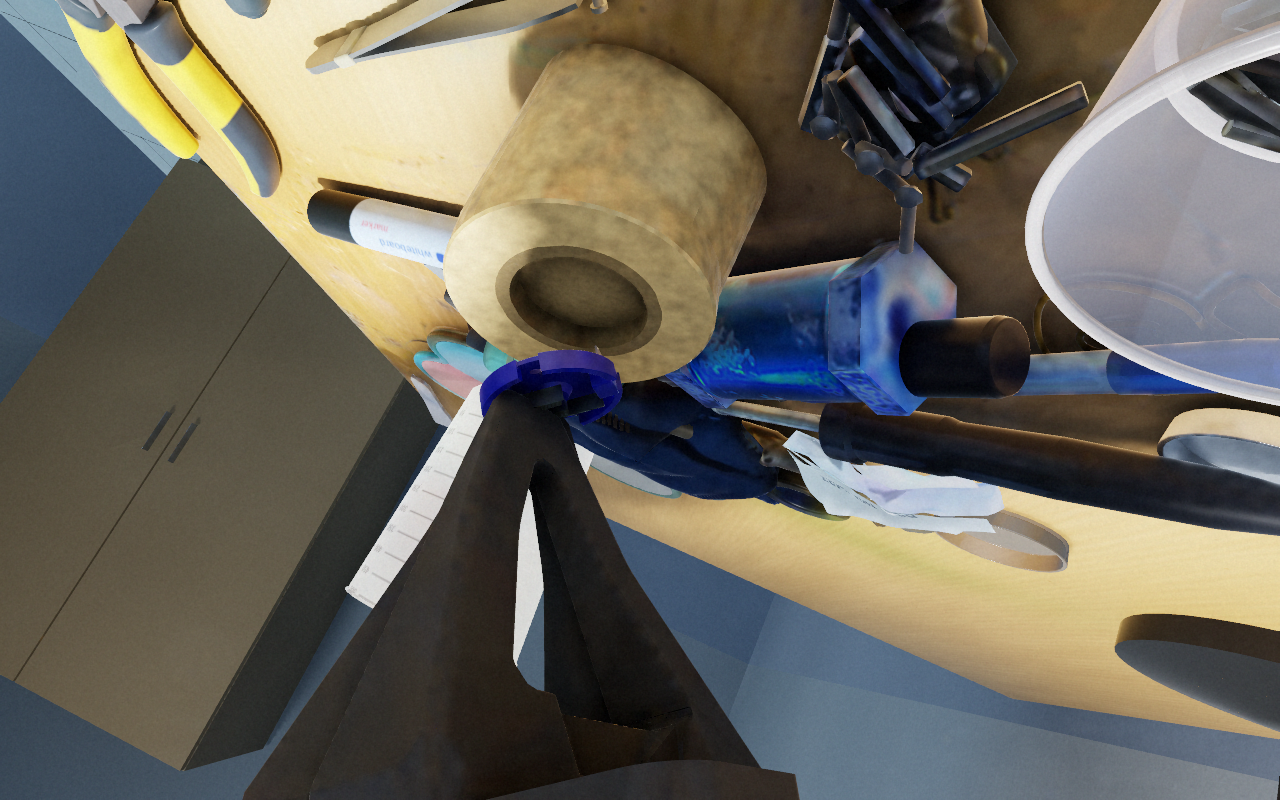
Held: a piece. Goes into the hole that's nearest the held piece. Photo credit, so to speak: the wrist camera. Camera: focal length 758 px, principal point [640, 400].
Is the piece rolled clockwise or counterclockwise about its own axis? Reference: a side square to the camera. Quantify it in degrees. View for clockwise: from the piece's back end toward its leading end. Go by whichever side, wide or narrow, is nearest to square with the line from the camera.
14° counterclockwise
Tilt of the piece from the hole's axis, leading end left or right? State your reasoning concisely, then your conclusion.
Leading end at [546, 364]
10 mm back along its center line: [554, 409]
If it were straight, that would be at [534, 407]
The difference has a component of 19.9 px right
At about 5.28 px/mm, that's 19.9 / 5.28 = 3.8 mm
Its back end leans asin(3.8 / 10) = 22° that way, so its leading end points left
Answer: Left
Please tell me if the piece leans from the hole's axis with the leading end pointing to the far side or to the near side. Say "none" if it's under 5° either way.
none
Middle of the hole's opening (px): [578, 306]
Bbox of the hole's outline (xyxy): [509, 256, 647, 348]
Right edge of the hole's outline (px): [645, 325]
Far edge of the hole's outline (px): [567, 344]
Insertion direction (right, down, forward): [0.16, -0.83, 0.53]
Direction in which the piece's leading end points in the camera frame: [-0.21, -0.88, 0.43]
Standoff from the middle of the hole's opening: 17.5 mm
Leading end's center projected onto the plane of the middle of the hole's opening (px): [565, 297]
